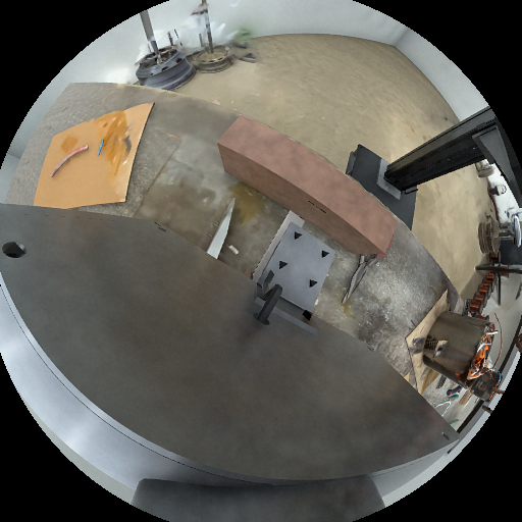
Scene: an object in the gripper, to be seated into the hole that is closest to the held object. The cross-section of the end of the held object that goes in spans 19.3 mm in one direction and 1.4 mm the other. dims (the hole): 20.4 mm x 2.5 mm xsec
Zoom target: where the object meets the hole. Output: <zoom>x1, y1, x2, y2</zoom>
<zoom>250, 150, 360, 260</zoom>
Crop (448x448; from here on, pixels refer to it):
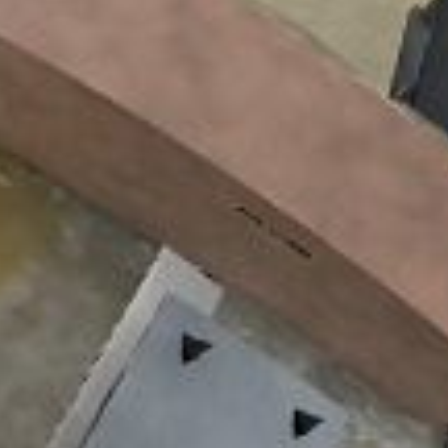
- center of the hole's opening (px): (275, 232)
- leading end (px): (194, 267)
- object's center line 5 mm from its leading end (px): (184, 285)
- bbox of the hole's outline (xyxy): [237, 206, 313, 259]
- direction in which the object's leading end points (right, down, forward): [0.52, -0.85, -0.02]
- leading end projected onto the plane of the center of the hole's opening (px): (229, 209)
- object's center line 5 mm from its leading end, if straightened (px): (184, 285)
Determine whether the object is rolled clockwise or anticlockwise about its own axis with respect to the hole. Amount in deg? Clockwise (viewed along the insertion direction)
18° clockwise
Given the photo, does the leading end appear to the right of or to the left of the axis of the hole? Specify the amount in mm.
11.7 mm left
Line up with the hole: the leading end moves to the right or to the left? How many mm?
11.7 mm right
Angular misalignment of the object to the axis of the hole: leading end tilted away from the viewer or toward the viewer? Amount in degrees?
2° toward
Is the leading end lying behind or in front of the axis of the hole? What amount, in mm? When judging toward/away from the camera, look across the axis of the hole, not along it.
Hard to tell from this view: probably between 2.0 mm in front and 9.0 mm behind. A closer look or another angle would help.
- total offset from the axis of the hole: 11.9 mm
